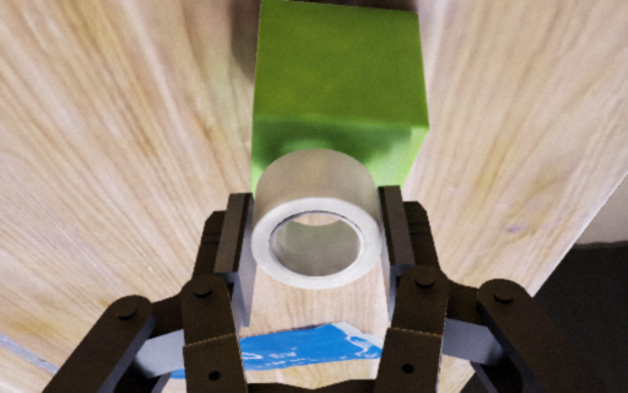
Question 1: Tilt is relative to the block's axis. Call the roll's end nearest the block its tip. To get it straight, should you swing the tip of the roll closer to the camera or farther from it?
closer

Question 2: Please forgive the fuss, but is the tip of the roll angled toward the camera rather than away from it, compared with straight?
No

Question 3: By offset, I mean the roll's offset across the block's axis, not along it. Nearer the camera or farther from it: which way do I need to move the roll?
Farther from it.

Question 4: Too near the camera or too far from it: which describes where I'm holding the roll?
Too near the camera.

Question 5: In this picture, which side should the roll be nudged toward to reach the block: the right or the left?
It should be nudged toward the right.

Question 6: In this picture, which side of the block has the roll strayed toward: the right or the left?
It has strayed toward the left.

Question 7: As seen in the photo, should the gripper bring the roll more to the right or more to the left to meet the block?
It should bring it more to the right.
